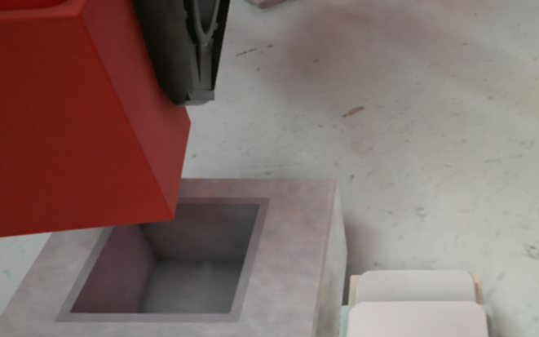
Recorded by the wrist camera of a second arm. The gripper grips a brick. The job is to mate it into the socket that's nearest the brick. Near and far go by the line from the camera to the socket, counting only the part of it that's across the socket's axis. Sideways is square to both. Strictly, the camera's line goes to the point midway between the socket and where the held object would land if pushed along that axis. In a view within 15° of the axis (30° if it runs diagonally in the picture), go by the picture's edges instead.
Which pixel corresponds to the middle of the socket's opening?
(173, 253)

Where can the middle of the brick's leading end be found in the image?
(102, 174)

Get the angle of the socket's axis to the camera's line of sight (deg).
47°

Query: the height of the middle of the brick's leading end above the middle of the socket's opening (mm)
19 mm

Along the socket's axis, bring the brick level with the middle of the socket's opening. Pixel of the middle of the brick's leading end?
(139, 238)

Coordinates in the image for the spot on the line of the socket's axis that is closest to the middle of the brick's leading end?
(140, 189)

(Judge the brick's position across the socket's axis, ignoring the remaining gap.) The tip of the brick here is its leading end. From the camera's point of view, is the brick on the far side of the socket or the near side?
The far side

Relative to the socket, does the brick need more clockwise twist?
Yes.

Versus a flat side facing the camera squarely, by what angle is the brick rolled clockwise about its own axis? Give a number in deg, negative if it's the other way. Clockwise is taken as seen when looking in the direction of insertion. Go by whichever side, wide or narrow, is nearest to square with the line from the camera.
27

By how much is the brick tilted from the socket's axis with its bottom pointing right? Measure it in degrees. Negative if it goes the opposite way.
-1

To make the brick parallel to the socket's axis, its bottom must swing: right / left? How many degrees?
right, 1°

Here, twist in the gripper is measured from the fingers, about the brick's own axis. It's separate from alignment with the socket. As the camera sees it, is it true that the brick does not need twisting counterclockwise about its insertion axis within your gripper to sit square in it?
Yes

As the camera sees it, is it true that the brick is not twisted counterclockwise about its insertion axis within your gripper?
No
